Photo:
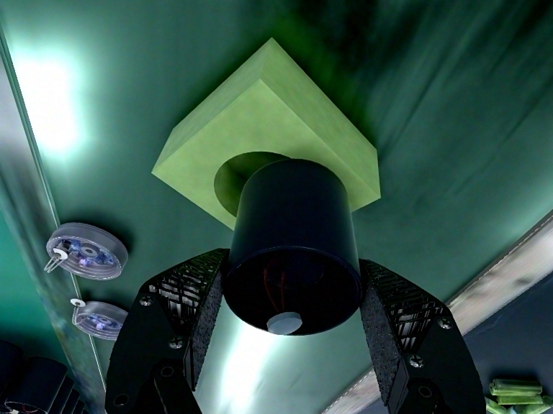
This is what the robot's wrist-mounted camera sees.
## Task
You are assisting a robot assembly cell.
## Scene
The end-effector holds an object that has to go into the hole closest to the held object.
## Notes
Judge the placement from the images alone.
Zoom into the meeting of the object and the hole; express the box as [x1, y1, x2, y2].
[150, 100, 440, 390]
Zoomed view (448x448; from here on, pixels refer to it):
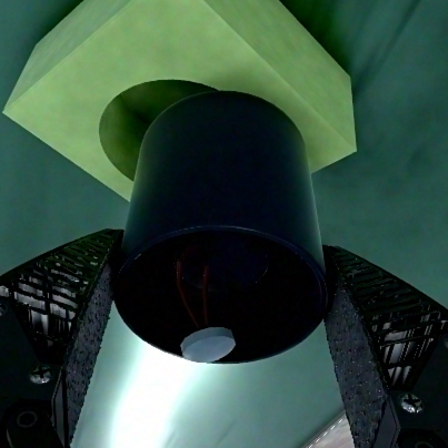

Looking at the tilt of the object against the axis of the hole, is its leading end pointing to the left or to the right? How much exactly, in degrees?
3° left

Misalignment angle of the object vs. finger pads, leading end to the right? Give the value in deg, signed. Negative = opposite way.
0

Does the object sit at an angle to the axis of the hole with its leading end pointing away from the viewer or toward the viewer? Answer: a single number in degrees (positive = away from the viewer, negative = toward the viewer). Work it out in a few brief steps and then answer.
If it were straight, the object would be seen about 46° from end-on
It's seen about 38° from end-on
Its rear end leans 46 - 38 = 8° toward the viewer, so its leading end points away from the viewer
Answer: 8
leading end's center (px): (223, 158)
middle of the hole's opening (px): (180, 144)
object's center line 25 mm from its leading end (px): (222, 202)
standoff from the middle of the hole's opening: 5.0 mm
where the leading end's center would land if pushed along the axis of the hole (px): (224, 149)
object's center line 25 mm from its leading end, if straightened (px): (216, 209)
